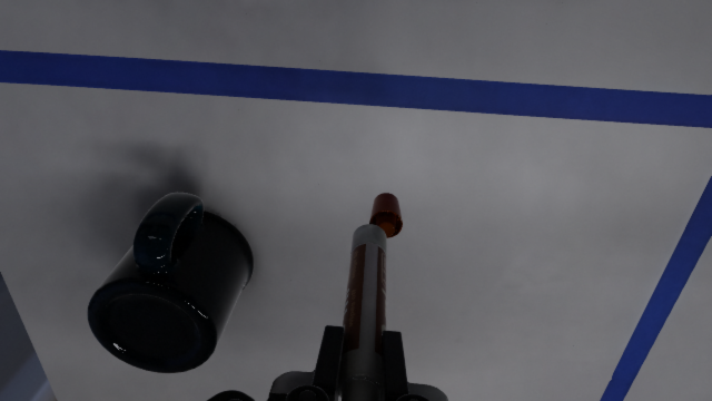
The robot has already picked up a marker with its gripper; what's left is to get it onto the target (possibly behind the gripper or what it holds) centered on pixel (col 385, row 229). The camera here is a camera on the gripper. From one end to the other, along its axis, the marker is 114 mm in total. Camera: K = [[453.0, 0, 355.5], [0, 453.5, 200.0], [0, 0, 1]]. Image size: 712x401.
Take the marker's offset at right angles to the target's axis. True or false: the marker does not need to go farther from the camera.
False

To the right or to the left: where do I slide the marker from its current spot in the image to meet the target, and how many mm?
To the right, 8.4 mm

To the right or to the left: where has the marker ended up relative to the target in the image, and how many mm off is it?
To the left, 8.4 mm
